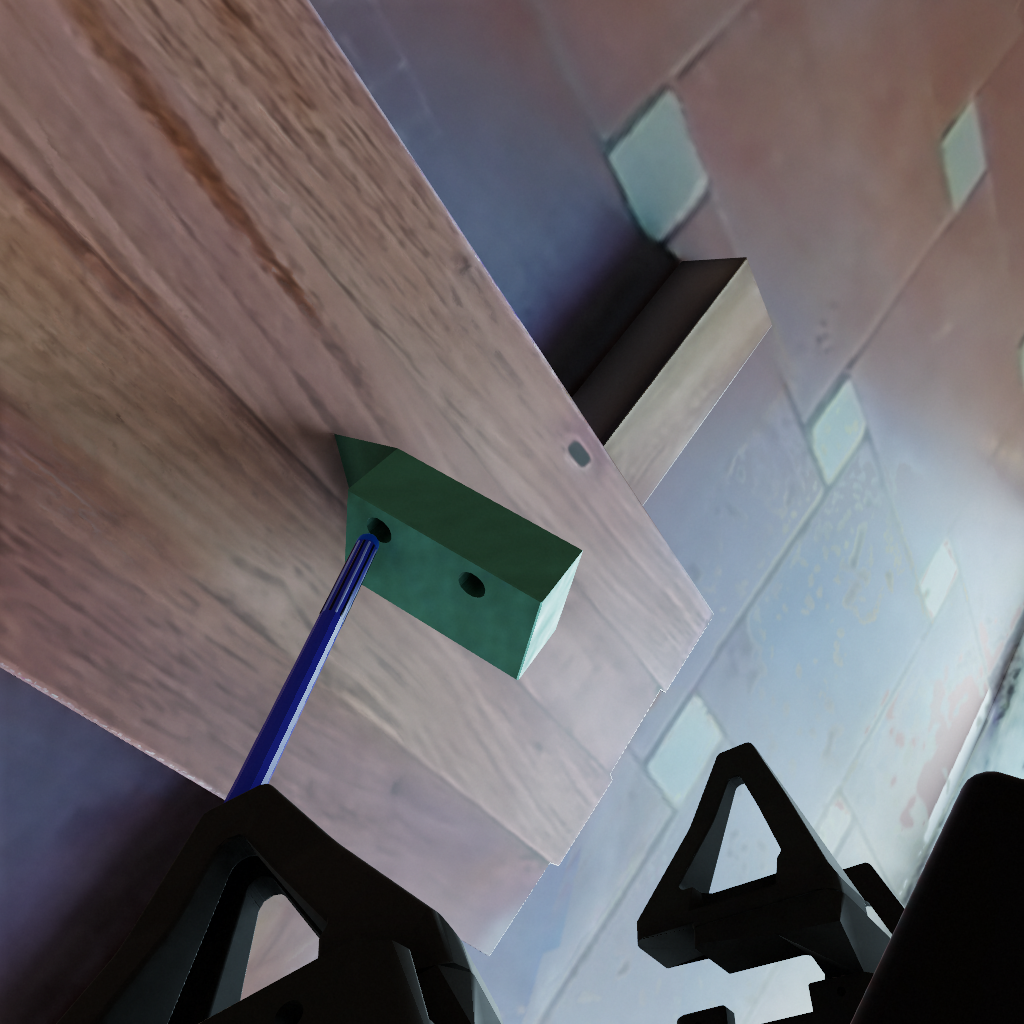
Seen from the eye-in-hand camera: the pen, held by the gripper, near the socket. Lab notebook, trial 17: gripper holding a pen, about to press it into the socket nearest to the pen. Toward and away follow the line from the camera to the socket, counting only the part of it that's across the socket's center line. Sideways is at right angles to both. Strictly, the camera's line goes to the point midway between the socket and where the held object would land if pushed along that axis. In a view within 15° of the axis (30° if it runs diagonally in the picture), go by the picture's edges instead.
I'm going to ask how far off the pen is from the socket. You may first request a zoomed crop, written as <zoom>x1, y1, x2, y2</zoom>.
<zoom>290, 470, 440, 620</zoom>
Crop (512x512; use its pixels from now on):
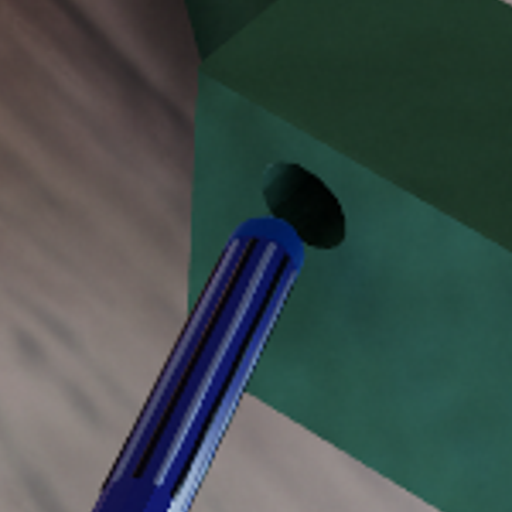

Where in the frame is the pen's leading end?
[272, 239]

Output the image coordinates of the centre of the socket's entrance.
[303, 205]

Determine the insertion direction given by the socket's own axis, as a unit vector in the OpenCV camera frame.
[0.51, -0.54, 0.67]

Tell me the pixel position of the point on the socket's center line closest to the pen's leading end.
[280, 227]

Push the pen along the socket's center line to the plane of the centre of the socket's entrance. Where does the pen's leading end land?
[295, 218]

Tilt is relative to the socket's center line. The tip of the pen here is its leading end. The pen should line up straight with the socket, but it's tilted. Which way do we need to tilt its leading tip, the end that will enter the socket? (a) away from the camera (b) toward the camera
b

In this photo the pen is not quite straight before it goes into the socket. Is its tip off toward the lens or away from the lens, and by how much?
Away from the lens, 19°

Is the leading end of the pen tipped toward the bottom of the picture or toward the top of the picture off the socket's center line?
Up

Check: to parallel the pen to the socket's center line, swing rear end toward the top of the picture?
Yes

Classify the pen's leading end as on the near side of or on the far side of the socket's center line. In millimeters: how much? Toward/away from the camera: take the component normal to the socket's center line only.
Far side, 2.2 mm

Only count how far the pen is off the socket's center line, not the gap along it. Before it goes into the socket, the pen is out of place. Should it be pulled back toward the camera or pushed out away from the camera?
Pulled back
